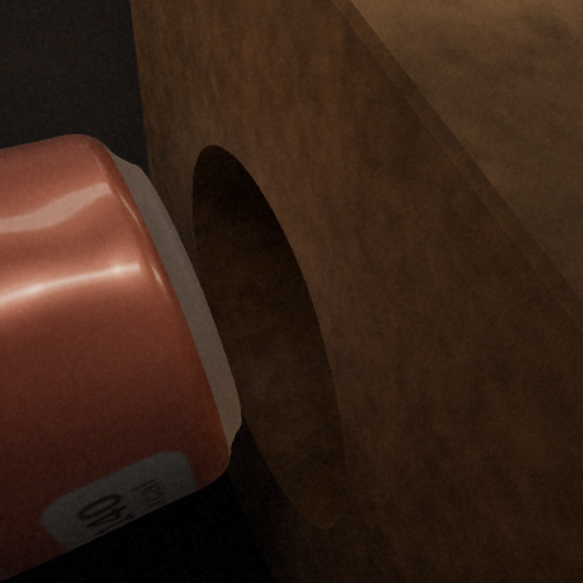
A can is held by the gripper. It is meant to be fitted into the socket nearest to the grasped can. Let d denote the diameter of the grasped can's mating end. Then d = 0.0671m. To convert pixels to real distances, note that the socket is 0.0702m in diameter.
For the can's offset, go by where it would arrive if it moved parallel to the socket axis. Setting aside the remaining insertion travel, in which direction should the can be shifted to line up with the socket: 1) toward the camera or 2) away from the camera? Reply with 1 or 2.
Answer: 1
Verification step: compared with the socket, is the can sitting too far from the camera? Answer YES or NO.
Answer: YES
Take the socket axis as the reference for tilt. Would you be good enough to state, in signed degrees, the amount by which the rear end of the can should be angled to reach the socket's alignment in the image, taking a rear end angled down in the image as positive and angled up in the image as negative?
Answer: -5°
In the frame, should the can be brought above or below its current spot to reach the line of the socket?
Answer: Below
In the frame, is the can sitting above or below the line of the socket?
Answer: Above
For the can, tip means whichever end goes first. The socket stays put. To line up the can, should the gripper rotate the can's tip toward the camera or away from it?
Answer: Rotate the tip 5° away from the camera.
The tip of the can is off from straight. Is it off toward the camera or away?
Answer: toward
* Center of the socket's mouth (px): [259, 343]
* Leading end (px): [190, 301]
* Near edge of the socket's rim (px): [322, 335]
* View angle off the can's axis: 85 degrees
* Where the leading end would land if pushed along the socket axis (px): [228, 291]
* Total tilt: 7 degrees
